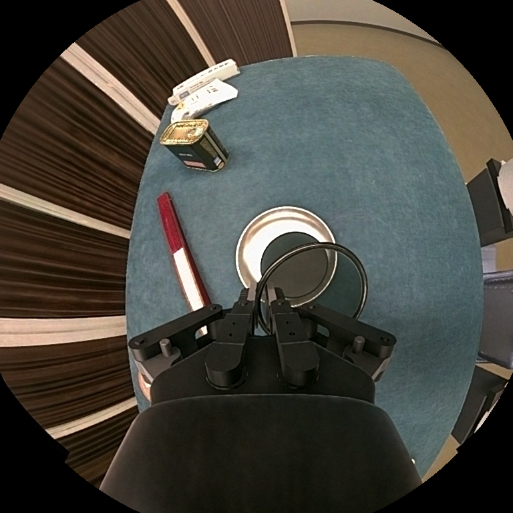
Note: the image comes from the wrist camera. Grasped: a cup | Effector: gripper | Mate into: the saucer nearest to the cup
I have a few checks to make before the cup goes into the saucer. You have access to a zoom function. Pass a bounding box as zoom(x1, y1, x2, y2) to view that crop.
zoom(200, 160, 400, 360)
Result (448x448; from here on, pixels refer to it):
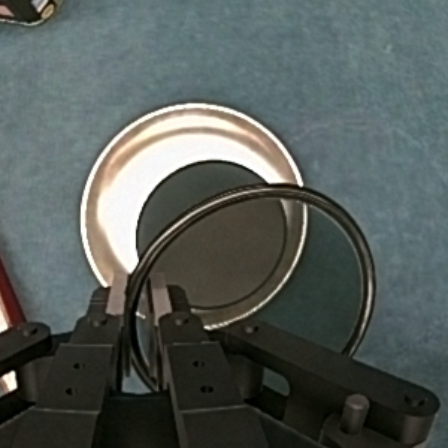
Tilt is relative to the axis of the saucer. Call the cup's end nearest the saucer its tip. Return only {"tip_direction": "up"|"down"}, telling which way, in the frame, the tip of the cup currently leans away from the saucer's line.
{"tip_direction": "up"}
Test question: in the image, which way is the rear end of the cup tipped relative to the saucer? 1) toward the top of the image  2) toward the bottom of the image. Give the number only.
2
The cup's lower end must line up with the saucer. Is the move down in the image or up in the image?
Up
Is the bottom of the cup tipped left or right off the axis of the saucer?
Left
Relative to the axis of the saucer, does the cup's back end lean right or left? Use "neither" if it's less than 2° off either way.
Right
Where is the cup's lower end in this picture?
(212, 236)
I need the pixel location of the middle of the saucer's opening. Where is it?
(191, 212)
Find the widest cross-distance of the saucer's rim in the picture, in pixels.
219 px
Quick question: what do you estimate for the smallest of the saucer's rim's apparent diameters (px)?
214 px
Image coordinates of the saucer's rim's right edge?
(303, 207)
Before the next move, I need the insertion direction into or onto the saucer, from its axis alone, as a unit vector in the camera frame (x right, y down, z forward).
[0.26, 0.15, 0.95]
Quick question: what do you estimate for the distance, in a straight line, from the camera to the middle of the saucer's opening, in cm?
26.1 cm
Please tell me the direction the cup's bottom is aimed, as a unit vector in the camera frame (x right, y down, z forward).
[0.00, -0.25, 0.97]
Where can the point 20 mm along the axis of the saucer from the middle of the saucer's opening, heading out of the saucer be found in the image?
(187, 206)
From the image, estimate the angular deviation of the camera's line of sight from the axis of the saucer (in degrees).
11°
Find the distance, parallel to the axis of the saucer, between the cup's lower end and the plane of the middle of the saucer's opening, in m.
Unclear from nearly end-on: roughly 0.000 to 0.027 m. A look from the side would settle it.
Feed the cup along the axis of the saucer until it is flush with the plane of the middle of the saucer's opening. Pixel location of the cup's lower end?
(214, 240)
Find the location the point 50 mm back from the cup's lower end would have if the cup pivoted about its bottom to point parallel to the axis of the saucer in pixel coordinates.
(203, 224)
